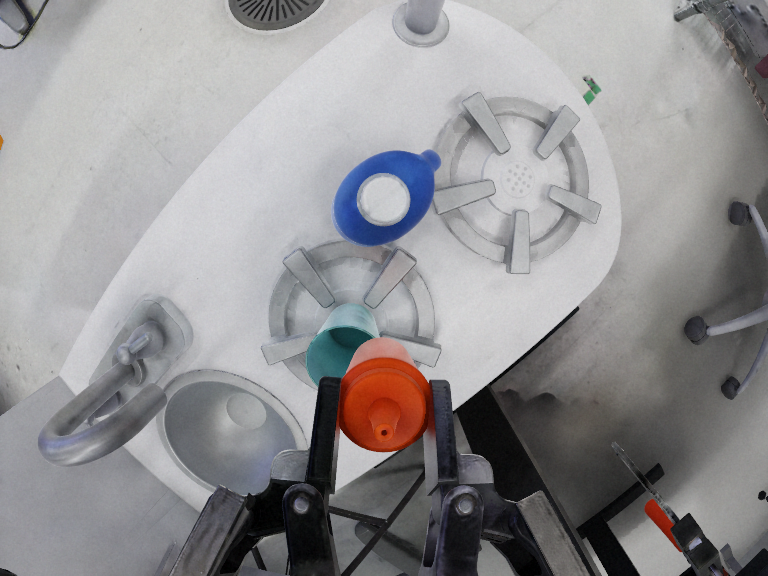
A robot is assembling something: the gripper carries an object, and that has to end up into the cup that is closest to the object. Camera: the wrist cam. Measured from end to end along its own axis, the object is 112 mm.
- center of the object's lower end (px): (381, 367)
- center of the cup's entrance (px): (345, 363)
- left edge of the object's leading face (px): (351, 365)
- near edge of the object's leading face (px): (383, 337)
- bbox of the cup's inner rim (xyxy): [307, 327, 384, 396]
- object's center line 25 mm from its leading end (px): (382, 375)
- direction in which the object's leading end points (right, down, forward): [-0.02, 0.05, 1.00]
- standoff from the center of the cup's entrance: 7.6 mm
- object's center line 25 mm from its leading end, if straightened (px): (382, 388)
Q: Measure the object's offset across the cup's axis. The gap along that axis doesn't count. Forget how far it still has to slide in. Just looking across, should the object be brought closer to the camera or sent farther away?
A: farther away
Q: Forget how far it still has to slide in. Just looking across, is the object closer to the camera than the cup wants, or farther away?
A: closer
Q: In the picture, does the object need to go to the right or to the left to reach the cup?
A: It needs to go to the left.
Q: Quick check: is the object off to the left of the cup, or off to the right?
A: It's off to the right.
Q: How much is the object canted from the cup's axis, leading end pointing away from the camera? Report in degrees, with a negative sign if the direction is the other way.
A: +17
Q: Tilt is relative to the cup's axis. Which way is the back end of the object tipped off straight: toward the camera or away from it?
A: The back end is tipped toward the camera.
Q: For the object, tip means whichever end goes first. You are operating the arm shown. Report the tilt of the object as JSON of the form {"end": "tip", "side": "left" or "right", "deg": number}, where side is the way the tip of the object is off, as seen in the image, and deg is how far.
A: {"end": "tip", "side": "right", "deg": 2}
